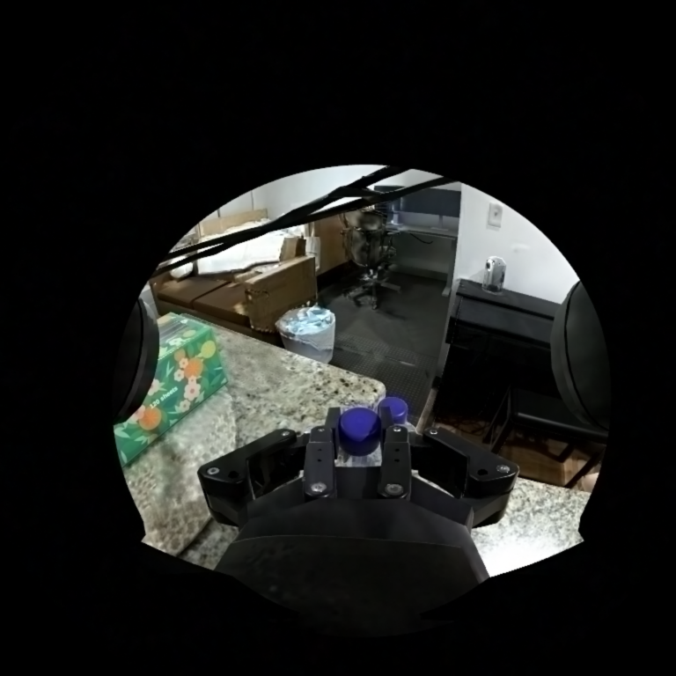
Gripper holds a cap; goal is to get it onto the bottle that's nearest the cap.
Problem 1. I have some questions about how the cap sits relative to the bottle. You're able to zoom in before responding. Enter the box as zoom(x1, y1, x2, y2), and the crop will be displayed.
zoom(310, 390, 410, 490)
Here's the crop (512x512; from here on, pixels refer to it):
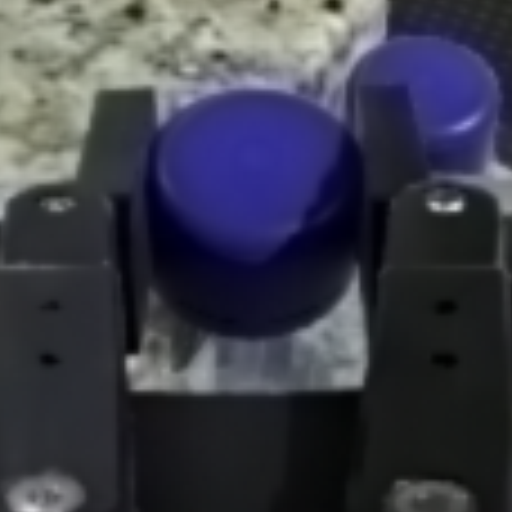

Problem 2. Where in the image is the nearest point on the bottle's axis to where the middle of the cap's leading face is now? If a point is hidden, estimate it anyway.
(265, 270)

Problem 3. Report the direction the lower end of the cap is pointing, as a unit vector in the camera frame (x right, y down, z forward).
[0.02, 0.86, 0.52]

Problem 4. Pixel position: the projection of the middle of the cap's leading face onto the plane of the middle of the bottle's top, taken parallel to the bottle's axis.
(244, 370)

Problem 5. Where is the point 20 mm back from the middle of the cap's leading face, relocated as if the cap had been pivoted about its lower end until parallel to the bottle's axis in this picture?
(254, 160)

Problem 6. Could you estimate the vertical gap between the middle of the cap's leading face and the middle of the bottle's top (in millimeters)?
30.8 mm

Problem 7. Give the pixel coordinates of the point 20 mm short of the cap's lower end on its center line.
(255, 160)

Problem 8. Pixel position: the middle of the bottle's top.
(258, 386)

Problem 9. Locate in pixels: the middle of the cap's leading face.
(250, 253)

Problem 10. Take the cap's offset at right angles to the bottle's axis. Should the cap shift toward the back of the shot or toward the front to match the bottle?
Toward the front

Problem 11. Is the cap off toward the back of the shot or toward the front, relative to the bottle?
Toward the back
